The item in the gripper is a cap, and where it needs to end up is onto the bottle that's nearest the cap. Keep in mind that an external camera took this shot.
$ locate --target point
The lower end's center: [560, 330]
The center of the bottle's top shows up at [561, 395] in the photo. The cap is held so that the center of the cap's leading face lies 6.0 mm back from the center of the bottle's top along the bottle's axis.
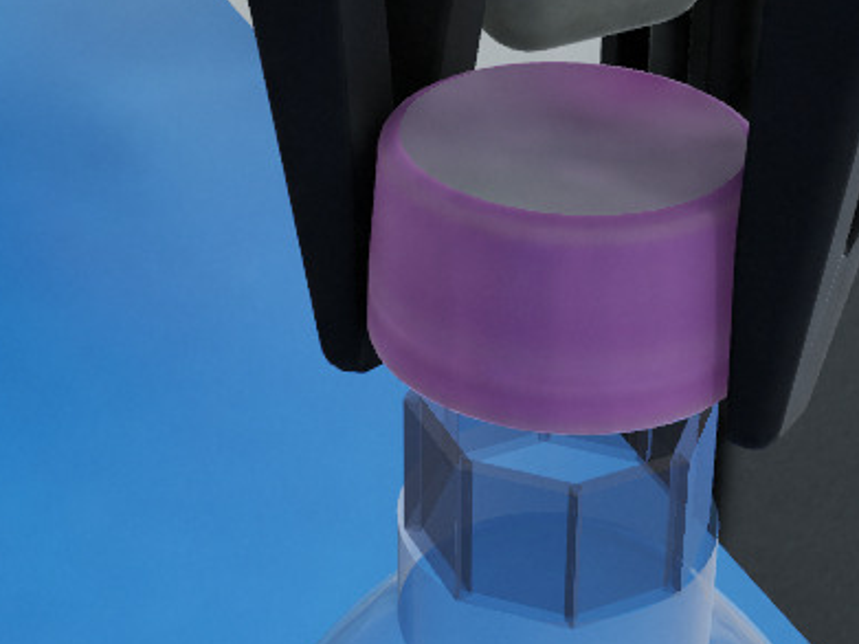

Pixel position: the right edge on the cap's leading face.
[757, 342]
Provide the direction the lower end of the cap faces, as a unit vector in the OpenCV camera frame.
[0.00, 0.90, 0.43]
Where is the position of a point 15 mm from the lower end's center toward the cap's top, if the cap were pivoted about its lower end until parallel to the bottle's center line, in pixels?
[566, 166]
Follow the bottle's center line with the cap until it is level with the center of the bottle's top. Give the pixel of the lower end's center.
[558, 392]
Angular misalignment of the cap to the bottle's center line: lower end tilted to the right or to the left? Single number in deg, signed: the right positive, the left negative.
-1
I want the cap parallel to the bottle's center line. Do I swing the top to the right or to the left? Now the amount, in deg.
left, 1 deg
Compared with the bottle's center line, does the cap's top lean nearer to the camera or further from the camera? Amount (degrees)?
further, 5 deg
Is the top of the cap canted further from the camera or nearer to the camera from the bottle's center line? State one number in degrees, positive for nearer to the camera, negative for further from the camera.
-5
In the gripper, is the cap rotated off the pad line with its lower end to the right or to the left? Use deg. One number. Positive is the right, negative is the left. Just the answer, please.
-2
